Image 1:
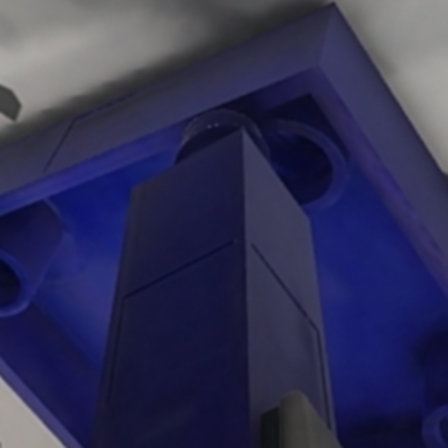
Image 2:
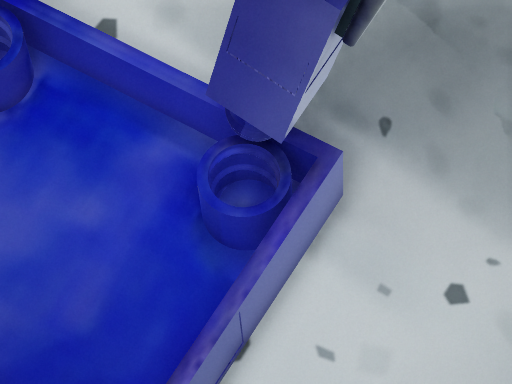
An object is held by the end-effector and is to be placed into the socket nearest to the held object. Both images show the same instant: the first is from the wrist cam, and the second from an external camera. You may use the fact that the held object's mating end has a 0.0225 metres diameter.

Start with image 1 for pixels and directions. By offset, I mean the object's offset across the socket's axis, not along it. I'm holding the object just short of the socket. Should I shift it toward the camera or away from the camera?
I should shift it away from the camera.
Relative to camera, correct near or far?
Far
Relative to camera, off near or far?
Near
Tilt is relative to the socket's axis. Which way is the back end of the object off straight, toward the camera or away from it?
Toward the camera, by 9°.
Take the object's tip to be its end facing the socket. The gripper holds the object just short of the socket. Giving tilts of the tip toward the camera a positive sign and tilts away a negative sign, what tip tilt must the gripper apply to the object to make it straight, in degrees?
+9°
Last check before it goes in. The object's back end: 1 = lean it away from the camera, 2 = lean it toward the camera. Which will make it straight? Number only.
1
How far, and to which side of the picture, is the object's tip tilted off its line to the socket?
11° to the left
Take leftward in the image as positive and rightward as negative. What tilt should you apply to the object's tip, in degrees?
-11°
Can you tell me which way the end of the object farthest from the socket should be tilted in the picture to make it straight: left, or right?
Left
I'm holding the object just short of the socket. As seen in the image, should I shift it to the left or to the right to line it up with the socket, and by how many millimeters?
To the right, 18.0 mm
